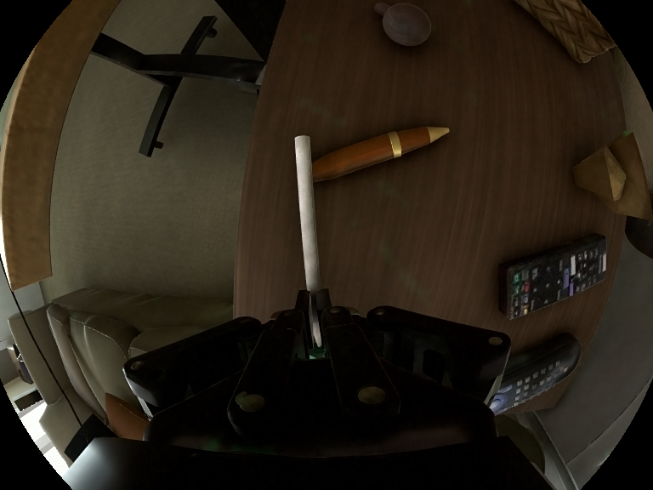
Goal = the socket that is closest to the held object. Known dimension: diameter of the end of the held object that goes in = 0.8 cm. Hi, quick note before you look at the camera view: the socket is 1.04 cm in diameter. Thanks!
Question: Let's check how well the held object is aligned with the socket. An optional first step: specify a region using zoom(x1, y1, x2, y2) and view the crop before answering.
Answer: zoom(270, 290, 370, 390)
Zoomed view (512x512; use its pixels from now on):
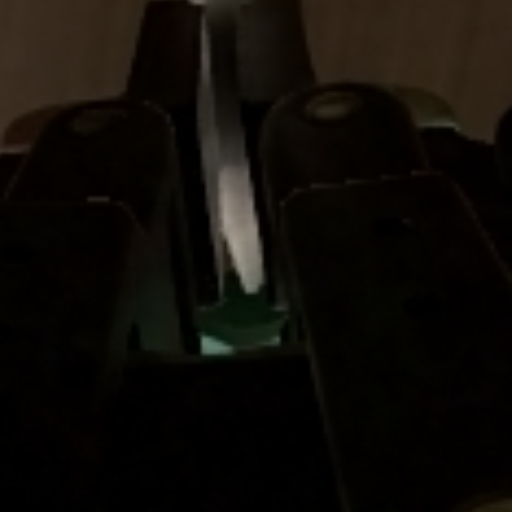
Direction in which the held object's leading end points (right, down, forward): [0.07, 0.99, 0.13]
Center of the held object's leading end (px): [251, 287]
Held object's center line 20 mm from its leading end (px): [238, 147]
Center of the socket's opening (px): [249, 304]

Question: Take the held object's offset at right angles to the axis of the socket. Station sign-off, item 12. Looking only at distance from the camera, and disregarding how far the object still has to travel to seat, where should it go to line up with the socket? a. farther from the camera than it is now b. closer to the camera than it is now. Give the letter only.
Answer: b

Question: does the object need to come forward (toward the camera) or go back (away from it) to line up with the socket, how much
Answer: forward, 2.0 mm
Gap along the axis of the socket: 1.2 mm
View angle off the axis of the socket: 57°

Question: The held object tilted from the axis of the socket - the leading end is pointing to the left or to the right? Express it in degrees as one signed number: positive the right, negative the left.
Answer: 0
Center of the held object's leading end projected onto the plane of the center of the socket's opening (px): [252, 295]
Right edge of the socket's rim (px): [292, 300]
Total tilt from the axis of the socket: 2°
